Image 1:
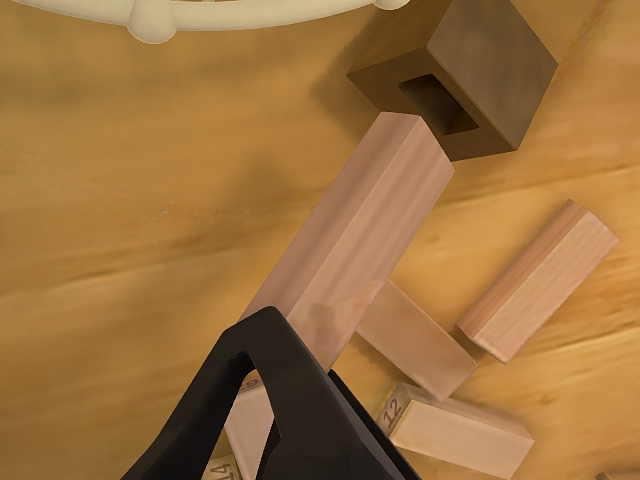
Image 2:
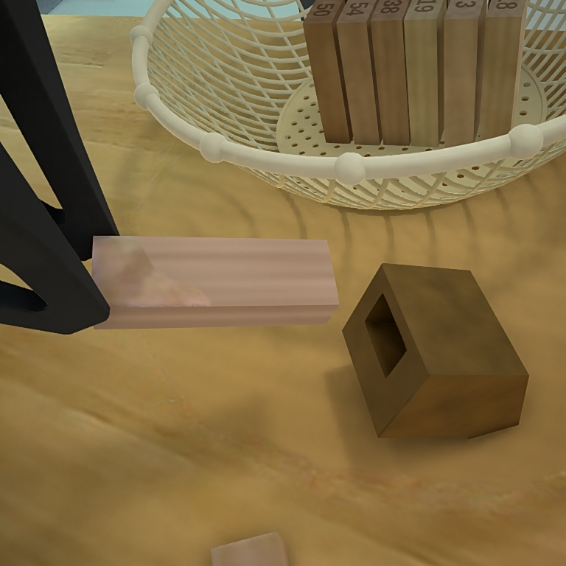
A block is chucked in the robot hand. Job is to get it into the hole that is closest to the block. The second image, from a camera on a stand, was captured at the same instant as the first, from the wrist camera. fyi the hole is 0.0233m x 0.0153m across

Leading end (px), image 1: [419, 140]
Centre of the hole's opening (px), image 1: [437, 106]
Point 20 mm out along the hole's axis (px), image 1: [408, 159]
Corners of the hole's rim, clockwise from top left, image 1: [395, 84], [431, 72], [480, 128], [443, 136]
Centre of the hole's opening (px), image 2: [384, 335]
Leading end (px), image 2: [327, 282]
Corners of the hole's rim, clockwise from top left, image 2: [382, 291], [407, 350], [385, 379], [364, 321]
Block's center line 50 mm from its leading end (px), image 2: [154, 282]
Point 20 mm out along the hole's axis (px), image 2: [327, 333]
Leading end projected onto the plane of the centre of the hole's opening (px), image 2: [394, 287]
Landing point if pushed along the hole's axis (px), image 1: [454, 76]
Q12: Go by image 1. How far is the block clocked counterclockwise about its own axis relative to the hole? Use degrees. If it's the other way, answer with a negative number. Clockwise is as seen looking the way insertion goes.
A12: -14
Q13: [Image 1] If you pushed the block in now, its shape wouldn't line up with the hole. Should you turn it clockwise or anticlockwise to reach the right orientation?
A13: Turn it anticlockwise.
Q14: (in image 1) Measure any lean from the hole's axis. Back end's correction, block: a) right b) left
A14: a
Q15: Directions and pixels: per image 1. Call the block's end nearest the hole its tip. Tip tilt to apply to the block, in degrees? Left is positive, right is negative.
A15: +4°
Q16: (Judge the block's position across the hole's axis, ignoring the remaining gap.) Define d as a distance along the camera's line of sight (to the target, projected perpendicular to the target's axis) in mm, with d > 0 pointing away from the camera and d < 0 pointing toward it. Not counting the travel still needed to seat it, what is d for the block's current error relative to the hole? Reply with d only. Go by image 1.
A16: -15.9
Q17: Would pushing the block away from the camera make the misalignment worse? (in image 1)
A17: No
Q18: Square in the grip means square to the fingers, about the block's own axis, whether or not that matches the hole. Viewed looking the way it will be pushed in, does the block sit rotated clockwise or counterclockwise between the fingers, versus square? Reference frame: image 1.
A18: clockwise
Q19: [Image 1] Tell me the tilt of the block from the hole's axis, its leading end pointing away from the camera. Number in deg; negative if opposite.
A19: -5
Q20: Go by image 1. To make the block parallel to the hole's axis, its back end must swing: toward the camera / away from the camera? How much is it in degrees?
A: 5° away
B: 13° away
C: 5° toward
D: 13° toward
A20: C
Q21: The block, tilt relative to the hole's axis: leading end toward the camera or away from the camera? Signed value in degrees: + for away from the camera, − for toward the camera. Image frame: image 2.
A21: -6
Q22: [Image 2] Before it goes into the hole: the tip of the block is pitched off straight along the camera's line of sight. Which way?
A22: Toward the lens
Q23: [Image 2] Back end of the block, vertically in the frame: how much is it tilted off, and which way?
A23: 4°, down
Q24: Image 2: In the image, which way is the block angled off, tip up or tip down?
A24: Tip up
